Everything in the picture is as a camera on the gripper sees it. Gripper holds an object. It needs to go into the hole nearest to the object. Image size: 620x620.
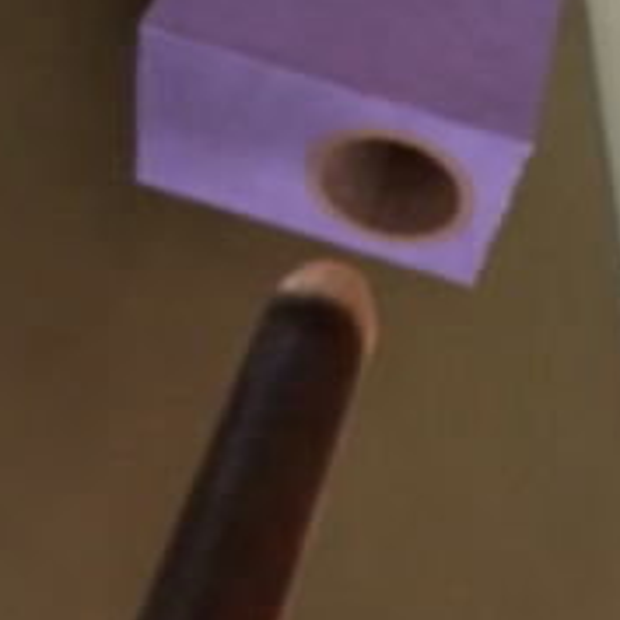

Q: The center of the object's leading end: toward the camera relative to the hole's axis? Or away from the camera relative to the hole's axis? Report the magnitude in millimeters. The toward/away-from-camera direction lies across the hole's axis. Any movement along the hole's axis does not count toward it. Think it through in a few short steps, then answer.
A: Leading end at [333, 283], hole at [389, 189]
Gap along the axis ≈ 18.9 mm
Pushed straight in, it lands at [376, 153]
Its miss has a component of 30.1 px toward the camera
Scale that way ≈ 5.52 px/mm
Offset = 30.1 / 5.52 = 5.5 mm
Answer: toward, 5.5 mm
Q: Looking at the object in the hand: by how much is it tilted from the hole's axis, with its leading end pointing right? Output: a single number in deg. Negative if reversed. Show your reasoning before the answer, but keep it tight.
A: Leading end at [333, 283]
30 mm back along its center line: [233, 557]
If it were straight, that would be at [241, 559]
The difference has a component of 8.2 px left
At about 11.63 px/mm, that's 8.2 / 11.63 = 0.7 mm
Its tail end leans asin(0.7 / 30) = 1° that way, so its leading end points right
Answer: +1
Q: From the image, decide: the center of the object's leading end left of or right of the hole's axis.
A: left
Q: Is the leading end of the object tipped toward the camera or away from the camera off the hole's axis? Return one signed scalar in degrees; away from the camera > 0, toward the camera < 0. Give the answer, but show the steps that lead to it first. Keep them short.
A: Leading end at [333, 283]
30 mm back along its center line: [233, 557]
If it were straight, that would be at [241, 559]
The difference has a component of 0.1 px toward the camera
At about 4.33 px/mm, that's 0.1 / 4.33 = 0.0 mm
Its tail end leans asin(0.0 / 30) = 0° that way
Answer: 0
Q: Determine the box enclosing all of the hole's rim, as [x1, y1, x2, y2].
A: [319, 137, 460, 237]
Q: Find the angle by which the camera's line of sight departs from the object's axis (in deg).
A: 56°
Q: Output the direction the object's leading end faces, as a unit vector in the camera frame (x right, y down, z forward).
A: [0.27, -0.69, 0.67]
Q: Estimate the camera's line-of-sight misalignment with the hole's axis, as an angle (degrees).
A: 50°
